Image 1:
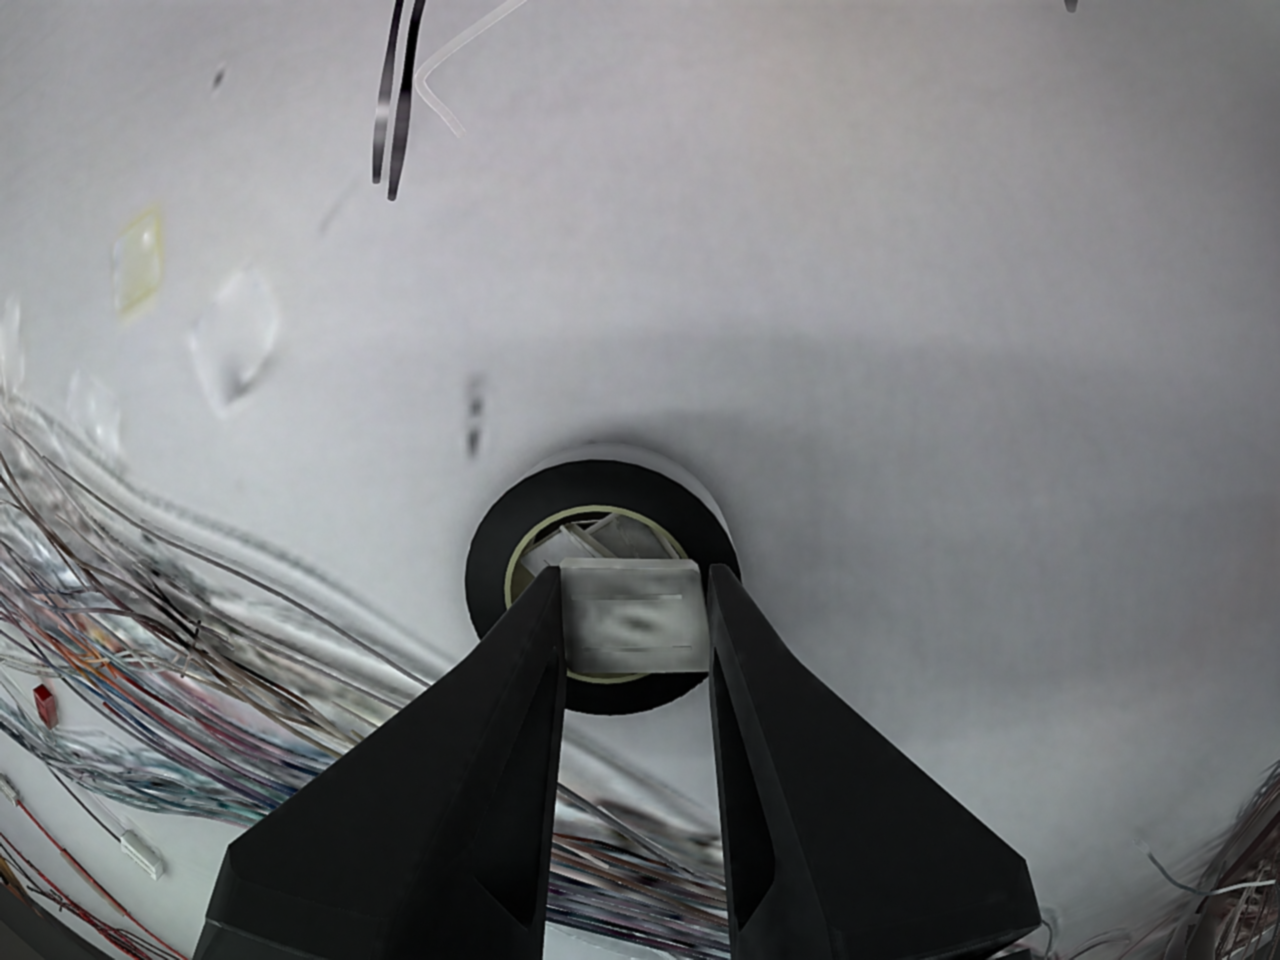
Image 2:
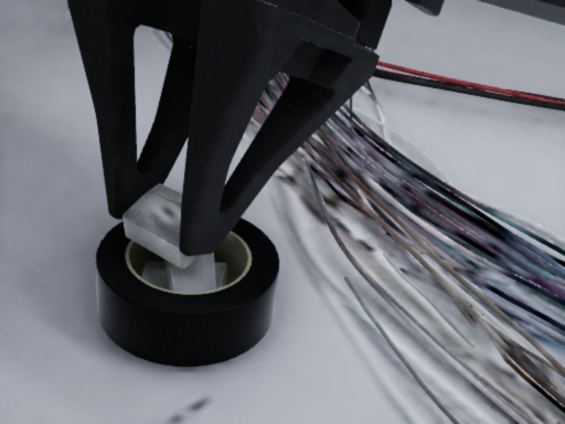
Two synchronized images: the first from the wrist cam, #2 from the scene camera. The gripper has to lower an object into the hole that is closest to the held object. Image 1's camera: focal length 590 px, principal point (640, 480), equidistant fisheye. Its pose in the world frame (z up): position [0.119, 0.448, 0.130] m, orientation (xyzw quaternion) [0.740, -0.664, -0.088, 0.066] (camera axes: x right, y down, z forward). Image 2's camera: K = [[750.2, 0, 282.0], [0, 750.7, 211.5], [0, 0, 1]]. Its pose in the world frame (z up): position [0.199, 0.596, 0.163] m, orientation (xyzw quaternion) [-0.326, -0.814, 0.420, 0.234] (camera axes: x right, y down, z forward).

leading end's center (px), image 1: (637, 608)
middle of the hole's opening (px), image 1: (600, 600)
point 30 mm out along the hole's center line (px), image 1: (579, 678)
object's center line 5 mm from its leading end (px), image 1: (636, 615)
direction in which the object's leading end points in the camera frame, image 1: [0.03, -0.07, 1.00]
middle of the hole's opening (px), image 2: (189, 254)
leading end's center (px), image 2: (171, 234)
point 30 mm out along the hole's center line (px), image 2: (193, 172)
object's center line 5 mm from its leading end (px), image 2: (169, 222)
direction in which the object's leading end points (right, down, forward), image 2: [-0.01, 0.78, 0.63]
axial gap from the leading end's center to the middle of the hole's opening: 4 mm
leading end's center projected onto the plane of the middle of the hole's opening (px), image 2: (170, 244)
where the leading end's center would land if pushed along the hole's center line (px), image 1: (638, 600)
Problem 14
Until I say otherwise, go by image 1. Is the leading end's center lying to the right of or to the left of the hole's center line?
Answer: right
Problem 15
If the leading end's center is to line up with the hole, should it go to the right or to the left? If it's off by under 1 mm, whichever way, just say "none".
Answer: left
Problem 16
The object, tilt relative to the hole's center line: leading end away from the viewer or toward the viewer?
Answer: away
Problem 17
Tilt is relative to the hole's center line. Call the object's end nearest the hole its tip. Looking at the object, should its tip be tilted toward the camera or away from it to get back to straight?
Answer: toward
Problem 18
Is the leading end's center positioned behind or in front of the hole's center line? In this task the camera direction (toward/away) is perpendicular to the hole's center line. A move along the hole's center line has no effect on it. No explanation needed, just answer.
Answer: in front
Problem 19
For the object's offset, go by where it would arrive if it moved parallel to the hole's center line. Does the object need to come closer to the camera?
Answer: No.
